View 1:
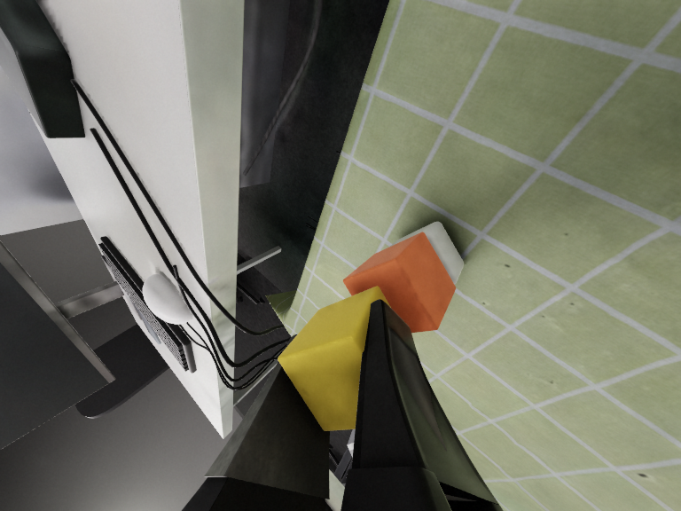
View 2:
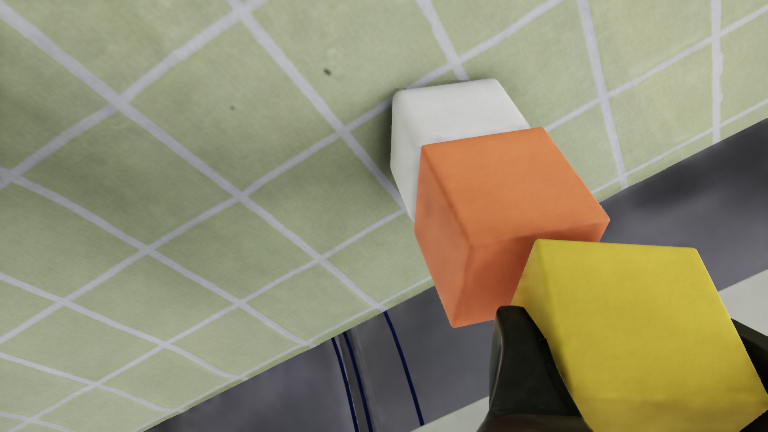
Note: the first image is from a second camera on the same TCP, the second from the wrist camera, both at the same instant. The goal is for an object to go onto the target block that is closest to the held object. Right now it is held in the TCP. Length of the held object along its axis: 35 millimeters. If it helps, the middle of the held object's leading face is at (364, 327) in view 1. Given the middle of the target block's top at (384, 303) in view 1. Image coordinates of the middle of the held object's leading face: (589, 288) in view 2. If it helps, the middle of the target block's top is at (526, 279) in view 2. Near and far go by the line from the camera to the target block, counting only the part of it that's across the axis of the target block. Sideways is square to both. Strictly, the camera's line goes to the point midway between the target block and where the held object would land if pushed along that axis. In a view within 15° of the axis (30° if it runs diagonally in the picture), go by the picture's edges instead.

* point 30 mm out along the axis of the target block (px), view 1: (349, 347)
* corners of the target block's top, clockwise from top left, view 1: (340, 280), (395, 257), (438, 331), (375, 338)
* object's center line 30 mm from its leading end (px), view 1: (341, 378)
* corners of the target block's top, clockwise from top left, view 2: (470, 246), (613, 218), (570, 304), (451, 330)
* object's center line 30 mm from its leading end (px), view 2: (626, 415)
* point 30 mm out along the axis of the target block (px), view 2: (587, 392)
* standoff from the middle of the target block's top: 9.3 mm
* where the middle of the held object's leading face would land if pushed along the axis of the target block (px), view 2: (570, 258)
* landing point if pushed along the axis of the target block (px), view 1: (373, 316)
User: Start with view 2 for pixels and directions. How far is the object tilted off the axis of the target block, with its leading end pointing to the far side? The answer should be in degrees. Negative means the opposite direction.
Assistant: +9.9
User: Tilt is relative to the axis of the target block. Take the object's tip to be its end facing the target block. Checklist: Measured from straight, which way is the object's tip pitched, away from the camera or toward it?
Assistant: The tip is pitched 9.9° away from the camera.
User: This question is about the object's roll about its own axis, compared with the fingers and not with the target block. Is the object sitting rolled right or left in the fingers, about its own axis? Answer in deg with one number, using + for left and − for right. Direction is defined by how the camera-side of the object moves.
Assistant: -3.1
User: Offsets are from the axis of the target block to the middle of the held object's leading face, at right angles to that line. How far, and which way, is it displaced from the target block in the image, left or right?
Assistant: 11.7 mm right
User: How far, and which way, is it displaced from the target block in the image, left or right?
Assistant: 11.7 mm right
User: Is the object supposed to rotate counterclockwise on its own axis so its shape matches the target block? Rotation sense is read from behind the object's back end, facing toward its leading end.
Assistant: yes
